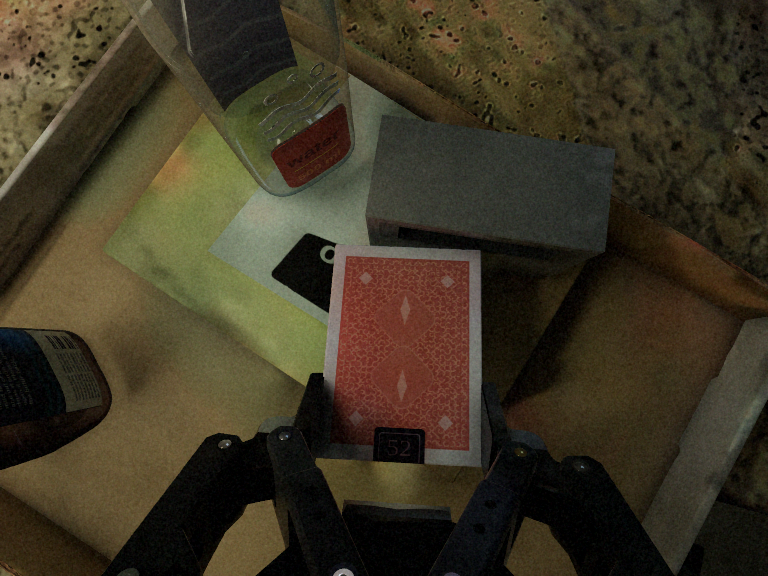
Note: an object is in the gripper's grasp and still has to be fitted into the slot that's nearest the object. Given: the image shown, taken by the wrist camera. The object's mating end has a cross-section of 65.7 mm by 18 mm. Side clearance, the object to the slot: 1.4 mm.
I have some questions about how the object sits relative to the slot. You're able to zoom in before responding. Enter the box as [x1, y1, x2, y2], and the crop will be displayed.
[150, 106, 620, 576]
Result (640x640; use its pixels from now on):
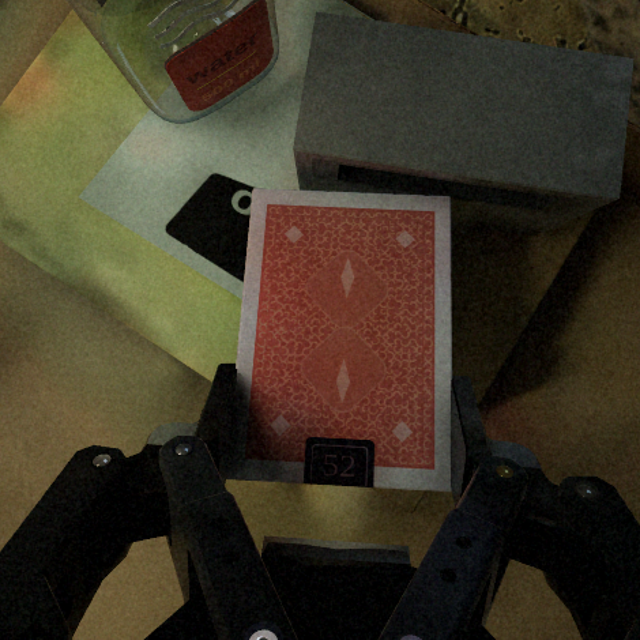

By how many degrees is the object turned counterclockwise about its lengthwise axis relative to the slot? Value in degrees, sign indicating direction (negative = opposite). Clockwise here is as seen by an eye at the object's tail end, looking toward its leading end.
2

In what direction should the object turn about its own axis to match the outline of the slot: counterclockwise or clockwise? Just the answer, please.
clockwise

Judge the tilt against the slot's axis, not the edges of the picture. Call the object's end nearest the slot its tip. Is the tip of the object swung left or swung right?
It's swung left.

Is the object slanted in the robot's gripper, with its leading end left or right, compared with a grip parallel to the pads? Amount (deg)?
1° left

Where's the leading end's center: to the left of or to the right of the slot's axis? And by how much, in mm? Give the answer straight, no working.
30 mm left

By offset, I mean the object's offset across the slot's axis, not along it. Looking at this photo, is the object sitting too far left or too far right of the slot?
It's sitting too far left.

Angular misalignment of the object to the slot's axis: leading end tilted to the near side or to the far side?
far side

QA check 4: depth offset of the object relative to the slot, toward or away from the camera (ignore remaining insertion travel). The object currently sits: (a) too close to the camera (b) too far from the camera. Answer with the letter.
b

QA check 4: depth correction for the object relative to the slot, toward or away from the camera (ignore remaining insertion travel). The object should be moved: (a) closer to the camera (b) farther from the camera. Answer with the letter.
a

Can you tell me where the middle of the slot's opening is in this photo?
(443, 188)

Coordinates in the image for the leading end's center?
(350, 201)

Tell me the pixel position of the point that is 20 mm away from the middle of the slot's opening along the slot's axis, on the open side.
(434, 249)

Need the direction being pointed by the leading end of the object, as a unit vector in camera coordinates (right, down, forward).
[0.05, -0.95, 0.31]

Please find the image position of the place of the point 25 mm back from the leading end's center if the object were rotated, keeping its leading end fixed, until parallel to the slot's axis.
(339, 272)

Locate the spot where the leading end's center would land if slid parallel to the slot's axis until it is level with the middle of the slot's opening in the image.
(353, 184)

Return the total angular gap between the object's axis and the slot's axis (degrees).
12
